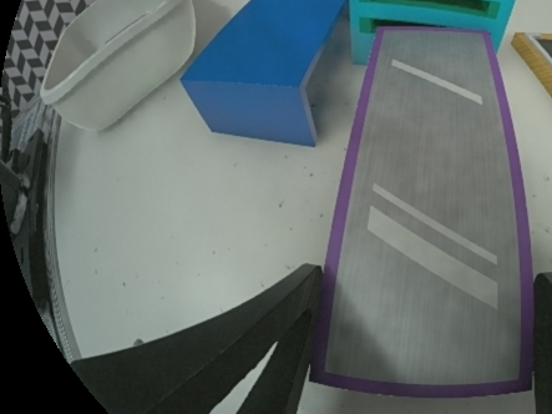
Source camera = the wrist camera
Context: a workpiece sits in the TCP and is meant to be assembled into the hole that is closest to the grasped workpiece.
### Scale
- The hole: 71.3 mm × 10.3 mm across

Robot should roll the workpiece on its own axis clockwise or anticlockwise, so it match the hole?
clockwise

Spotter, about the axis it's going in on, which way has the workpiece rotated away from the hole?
Counterclockwise

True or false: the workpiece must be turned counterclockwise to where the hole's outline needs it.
False

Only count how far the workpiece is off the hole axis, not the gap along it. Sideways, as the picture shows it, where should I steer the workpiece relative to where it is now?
Further left
